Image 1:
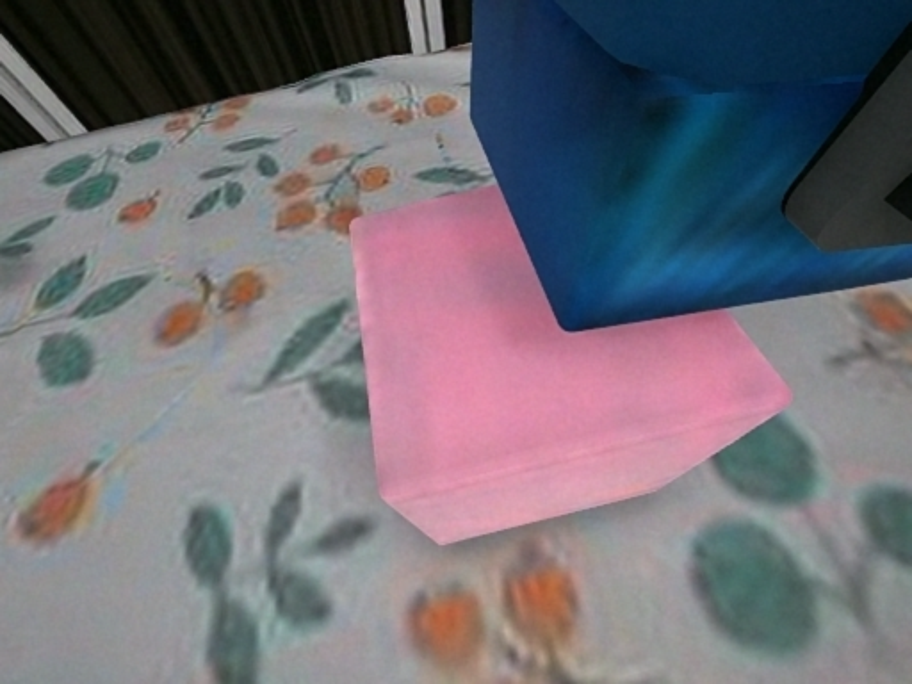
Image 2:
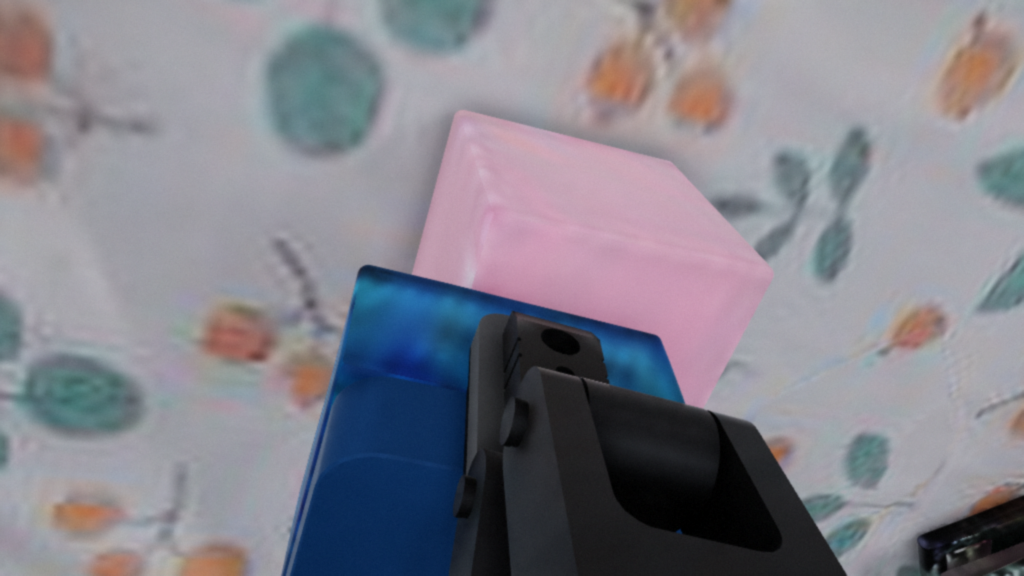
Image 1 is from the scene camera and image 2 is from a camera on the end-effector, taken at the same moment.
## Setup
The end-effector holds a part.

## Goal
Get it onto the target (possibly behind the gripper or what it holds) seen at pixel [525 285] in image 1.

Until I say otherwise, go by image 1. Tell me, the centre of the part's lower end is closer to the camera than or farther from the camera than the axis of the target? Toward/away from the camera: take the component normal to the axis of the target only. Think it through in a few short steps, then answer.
Image 1: leading end at (657, 185), target at (525, 285)
Image 2: leading end at (471, 416), target at (591, 372)
Let g be the gap along the axis, d the offset away from image 1's camera, and s the offset to the right in image 1
s ≈ 20.2 mm
In image 1 it looks 21.0 mm out along the axis: 0.65 g + 0.75 d - 0.14 s = 21.0
In image 2 it looks -27.8 mm across the axis (right is positive): -0.94 d - 0.33 s = -27.8
Solving: g = 10.7 mm, d = 22.5 mm
Answer: Farther
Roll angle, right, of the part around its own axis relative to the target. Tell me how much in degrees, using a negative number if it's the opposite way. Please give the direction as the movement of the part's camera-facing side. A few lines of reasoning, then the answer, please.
Across its leading end, its midline runs from (502, 203) to (799, 169)
Matched to the target, that would run from (503, 205) to (796, 166)
So it's rolled about 1° left
Answer: -1
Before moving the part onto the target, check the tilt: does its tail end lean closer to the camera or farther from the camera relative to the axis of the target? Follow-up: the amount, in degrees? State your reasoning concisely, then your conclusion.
Leading end at (657, 185)
20 mm back along its center line: (712, 70)
If it were straight, that would be at (700, 73)
The difference has a component of 4.9 px farther from the camera
At about 3.13 px/mm, that's 4.9 / 3.13 = 1.6 mm
Its tail end leans asin(1.6 / 20) = 5° that way, so its leading end points closer to the camera
Answer: 5 degrees farther
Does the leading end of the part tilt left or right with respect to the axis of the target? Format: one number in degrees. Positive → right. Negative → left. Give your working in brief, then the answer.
Leading end at (657, 185)
20 mm back along its center line: (712, 70)
If it were straight, that would be at (700, 73)
The difference has a component of 11.3 px right
At about 7.09 px/mm, that's 11.3 / 7.09 = 1.6 mm
Its tail end leans asin(1.6 / 20) = 5° that way, so its leading end points left
Answer: -5
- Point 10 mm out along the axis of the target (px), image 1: (528, 250)
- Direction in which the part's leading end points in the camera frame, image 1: [-0.01, 0.57, 0.82]
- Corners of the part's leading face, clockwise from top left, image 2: (361, 257), (662, 333), (555, 536), (299, 491)
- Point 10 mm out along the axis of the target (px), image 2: (603, 399)
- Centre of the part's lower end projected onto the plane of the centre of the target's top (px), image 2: (465, 384)
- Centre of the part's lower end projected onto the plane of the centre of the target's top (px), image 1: (641, 228)
